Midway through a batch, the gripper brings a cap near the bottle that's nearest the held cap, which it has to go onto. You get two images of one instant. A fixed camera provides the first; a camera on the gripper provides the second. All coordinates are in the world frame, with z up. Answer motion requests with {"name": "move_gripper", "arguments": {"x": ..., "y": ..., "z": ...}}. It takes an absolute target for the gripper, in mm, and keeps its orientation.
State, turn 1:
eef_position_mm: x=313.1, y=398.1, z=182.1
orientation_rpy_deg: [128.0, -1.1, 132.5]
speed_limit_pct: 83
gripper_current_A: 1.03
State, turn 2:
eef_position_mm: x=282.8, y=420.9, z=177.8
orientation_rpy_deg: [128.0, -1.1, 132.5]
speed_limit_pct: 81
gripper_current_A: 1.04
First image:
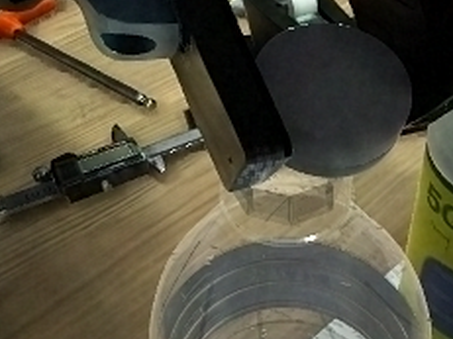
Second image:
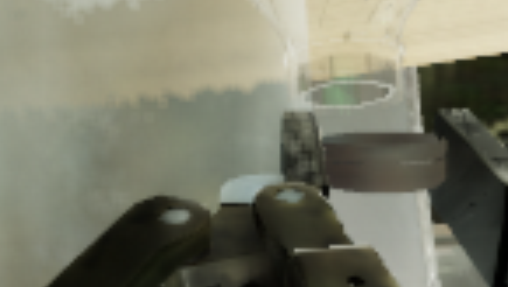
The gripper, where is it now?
x=282.8, y=420.9, z=177.8
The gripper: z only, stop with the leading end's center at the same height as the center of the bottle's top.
{"name": "move_gripper", "arguments": {"x": 282.8, "y": 420.9, "z": 168.6}}
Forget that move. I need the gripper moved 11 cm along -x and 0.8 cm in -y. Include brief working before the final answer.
Now at x=282.8, y=420.9, z=177.8
Move by x=-110.0, y=-8.0, z=0.0
x: 282.8 - 110.0 = 172.8
y: 420.9 - 8.0 = 412.9
z: 177.8 + 0.0 = 177.8
Answer: {"name": "move_gripper", "arguments": {"x": 172.8, "y": 412.9, "z": 177.8}}
